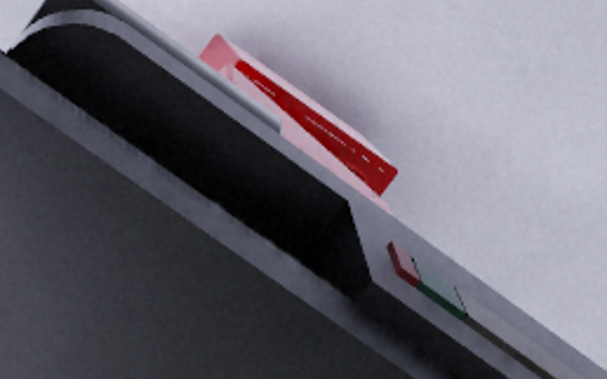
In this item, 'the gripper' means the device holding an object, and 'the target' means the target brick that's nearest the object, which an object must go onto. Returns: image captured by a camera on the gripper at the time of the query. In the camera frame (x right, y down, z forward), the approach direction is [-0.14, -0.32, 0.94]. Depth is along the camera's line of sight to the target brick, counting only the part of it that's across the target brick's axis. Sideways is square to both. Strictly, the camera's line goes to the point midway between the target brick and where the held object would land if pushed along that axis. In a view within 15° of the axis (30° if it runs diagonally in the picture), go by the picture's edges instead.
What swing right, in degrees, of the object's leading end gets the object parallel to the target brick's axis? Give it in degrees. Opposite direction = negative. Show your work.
Leading end at (234, 212)
10 mm back along its center line: (235, 238)
If it were straight, that would be at (248, 237)
The difference has a component of 11.5 px left
At about 7.46 px/mm, that's 11.5 / 7.46 = 1.5 mm
Its rear end leans asin(1.5 / 10) = 9° that way, so its leading end points right
Answer: -9
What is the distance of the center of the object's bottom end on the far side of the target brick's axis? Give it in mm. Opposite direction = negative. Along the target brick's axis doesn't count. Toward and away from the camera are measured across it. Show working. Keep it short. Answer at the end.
Leading end at (234, 212), target brick at (262, 203)
Gap along the axis ≈ 8.4 mm
Pushed straight on, it lands at (223, 193)
Its miss has a component of 28.7 px to the near side
Scale that way ≈ 6.26 px/mm
Offset = 28.7 / 6.26 = 4.6 mm
Answer: -4.6
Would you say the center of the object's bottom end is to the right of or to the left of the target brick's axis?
Left
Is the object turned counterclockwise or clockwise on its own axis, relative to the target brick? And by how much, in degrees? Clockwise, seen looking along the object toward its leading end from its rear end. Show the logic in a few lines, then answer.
Across its leading end, its midline runs from (161, 286) to (310, 134)
Matched to the target brick, that would run from (169, 292) to (302, 128)
So it's rolled about 6° clockwise
Answer: 6° clockwise
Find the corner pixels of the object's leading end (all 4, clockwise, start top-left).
(228, 61), (390, 205), (239, 351), (79, 218)
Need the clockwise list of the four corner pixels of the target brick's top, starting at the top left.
(244, 72), (393, 177), (278, 324), (129, 229)
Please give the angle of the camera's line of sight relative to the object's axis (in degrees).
21
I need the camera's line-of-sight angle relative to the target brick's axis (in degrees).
23
